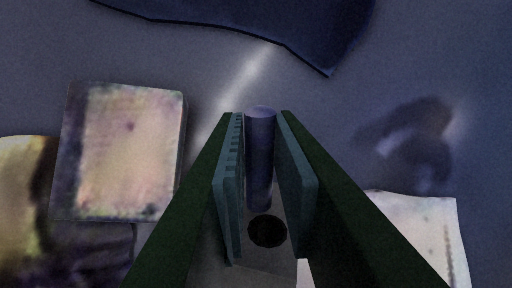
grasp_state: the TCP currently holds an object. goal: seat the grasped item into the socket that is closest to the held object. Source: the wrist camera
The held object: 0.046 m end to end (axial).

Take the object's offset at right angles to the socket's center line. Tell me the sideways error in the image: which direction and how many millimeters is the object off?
Left, 4.6 mm
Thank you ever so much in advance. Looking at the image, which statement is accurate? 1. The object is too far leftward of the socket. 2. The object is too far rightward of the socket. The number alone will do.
1
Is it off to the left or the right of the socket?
left
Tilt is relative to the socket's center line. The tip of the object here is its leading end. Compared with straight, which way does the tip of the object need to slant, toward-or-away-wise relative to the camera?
Toward the camera
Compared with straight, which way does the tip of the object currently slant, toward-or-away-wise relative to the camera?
Away from the camera
